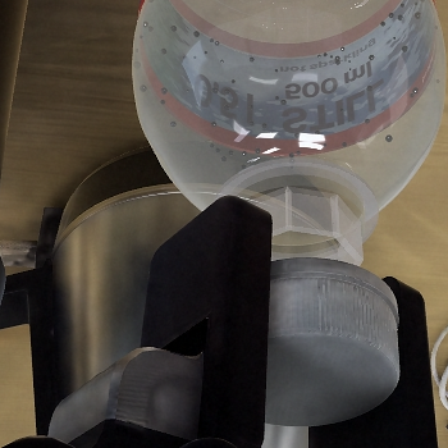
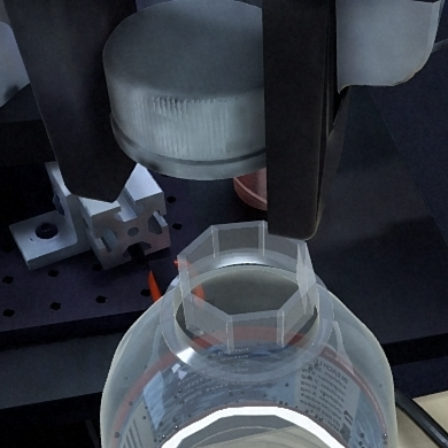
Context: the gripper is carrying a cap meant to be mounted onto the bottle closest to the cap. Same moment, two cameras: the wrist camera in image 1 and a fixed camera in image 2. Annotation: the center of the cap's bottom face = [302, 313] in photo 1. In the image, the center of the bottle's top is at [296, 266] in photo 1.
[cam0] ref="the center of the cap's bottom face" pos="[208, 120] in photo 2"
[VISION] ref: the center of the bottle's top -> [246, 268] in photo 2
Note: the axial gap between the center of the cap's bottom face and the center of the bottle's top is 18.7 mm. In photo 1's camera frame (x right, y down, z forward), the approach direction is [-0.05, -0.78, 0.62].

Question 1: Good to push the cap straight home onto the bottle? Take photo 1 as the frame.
No. Shift the cap 14.0 mm away from the viewer. Then slide it straight on.

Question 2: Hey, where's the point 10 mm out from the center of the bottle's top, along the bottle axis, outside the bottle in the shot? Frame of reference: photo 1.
[298, 314]

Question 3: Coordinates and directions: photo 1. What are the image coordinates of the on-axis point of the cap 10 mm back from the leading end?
[304, 372]

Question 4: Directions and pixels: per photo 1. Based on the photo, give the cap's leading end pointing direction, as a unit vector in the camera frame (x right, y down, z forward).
[-0.05, -0.77, 0.63]

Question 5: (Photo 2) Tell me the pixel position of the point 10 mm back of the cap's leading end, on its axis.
[203, 57]

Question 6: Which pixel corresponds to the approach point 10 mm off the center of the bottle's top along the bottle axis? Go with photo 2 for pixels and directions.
[244, 222]

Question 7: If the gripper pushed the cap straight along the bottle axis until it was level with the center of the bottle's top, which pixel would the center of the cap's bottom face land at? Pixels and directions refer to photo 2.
[215, 213]

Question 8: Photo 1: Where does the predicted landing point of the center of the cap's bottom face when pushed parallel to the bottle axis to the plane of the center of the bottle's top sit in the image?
[298, 216]
